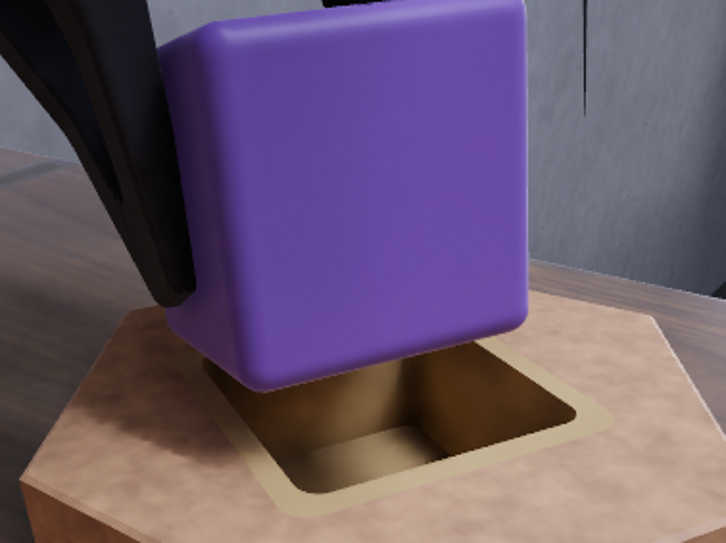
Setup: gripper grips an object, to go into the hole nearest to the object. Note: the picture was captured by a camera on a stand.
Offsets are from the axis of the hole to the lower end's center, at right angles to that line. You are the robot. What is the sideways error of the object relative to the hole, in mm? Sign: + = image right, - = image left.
-6.3 mm

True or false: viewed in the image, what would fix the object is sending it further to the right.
True

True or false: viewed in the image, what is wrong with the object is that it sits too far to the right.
False

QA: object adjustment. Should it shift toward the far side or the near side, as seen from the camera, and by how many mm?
Near side, 1.0 mm

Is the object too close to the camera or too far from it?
Too far

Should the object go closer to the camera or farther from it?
Closer

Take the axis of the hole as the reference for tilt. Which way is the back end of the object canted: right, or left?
It's canted left.

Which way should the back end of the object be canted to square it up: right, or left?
It should be canted right.

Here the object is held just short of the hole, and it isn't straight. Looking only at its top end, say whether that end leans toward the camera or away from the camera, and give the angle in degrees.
Away from the camera, 10°
